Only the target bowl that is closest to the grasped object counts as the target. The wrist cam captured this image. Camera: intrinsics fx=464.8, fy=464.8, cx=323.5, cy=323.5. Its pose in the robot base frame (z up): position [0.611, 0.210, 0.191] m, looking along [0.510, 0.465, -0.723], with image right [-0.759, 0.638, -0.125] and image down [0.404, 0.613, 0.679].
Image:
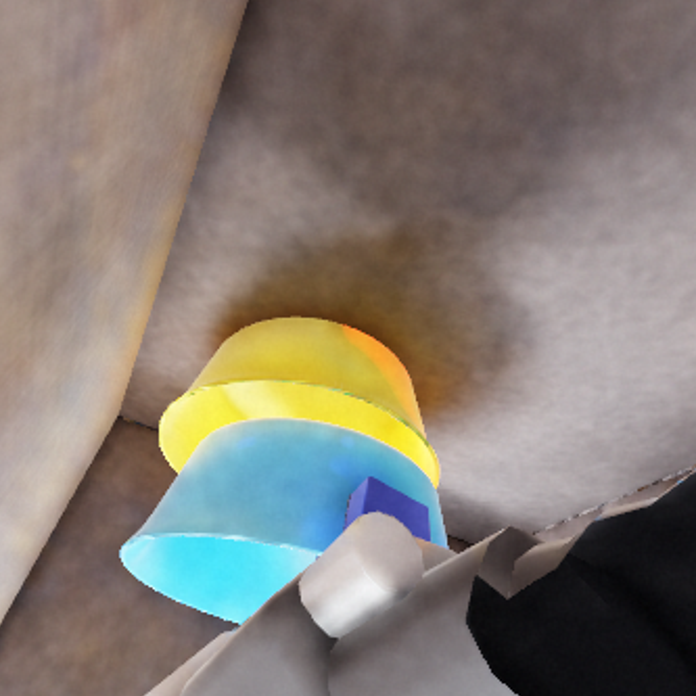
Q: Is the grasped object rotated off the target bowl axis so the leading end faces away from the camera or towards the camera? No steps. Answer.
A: towards
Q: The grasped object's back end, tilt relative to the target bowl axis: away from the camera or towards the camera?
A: away
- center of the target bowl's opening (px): (296, 467)
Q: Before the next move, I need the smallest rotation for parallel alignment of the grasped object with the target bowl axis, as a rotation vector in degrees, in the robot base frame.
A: [1, -4, 0]
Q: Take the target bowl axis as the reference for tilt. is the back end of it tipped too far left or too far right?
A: left
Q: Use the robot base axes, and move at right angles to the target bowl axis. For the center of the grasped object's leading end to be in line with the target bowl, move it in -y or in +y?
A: -y
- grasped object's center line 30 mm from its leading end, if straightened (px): (303, 555)
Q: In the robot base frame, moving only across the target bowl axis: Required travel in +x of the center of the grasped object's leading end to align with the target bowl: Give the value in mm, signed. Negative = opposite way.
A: 9
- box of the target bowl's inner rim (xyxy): [164, 380, 433, 526]
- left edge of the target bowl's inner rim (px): (164, 444)
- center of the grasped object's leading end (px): (315, 478)
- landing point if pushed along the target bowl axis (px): (317, 465)
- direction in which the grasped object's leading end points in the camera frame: [0.18, -0.71, 0.68]
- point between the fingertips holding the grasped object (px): (372, 518)
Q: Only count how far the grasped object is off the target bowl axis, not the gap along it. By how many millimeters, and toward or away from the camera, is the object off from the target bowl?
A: 5 mm toward the camera.
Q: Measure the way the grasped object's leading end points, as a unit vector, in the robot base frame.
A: [-0.07, -0.01, -1.00]
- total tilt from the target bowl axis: 4 degrees
